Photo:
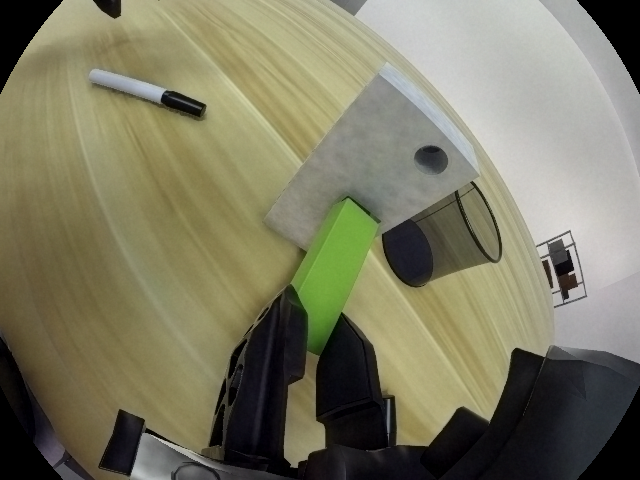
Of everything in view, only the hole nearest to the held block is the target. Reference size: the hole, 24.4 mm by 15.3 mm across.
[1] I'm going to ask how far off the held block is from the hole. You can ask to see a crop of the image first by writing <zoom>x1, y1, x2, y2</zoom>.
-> <zoom>270, 160, 440, 330</zoom>
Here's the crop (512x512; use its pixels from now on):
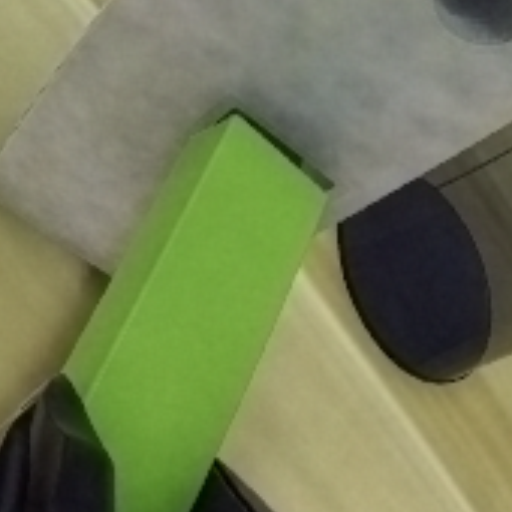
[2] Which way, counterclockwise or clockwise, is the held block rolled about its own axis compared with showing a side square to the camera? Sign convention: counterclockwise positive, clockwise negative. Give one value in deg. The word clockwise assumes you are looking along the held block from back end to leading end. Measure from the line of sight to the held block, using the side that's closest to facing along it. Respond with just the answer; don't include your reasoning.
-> -27
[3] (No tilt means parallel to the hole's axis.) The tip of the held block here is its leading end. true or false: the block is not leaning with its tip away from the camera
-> true
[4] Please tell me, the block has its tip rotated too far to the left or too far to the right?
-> Too far to the right.
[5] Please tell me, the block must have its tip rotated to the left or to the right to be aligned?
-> To the left.
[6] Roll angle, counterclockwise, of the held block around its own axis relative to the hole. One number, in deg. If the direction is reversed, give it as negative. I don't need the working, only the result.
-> -6
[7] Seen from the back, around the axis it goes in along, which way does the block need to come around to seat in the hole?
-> Counterclockwise
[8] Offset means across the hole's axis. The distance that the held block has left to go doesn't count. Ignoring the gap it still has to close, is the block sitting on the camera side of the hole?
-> Yes
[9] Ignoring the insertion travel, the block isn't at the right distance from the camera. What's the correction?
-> Move it farther from the camera.
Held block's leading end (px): (260, 164)
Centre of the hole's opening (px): (262, 165)
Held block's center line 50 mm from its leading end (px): (136, 417)
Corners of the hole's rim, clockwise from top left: (189, 146), (235, 106), (336, 185), (285, 216)
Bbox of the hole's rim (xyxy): [189, 106, 336, 216]
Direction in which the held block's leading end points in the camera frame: [0.43, -0.81, 0.40]
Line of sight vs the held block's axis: 57°
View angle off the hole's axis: 47°
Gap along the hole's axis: 4.5 mm
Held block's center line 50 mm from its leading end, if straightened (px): (168, 413)
